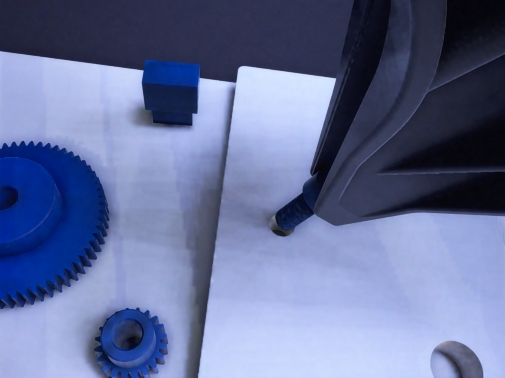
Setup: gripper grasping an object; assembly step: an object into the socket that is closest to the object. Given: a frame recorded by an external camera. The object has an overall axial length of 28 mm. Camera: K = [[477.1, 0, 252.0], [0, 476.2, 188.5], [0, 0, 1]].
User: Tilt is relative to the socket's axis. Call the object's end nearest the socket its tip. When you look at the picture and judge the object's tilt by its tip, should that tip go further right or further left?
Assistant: The tip should go further right.
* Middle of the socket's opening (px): (282, 224)
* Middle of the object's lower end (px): (284, 220)
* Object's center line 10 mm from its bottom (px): (300, 209)
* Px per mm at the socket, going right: 2.8
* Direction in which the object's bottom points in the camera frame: [-0.49, 0.43, 0.76]
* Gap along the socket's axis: 3.0 mm
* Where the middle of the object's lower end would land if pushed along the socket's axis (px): (282, 224)
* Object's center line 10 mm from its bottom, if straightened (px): (288, 207)
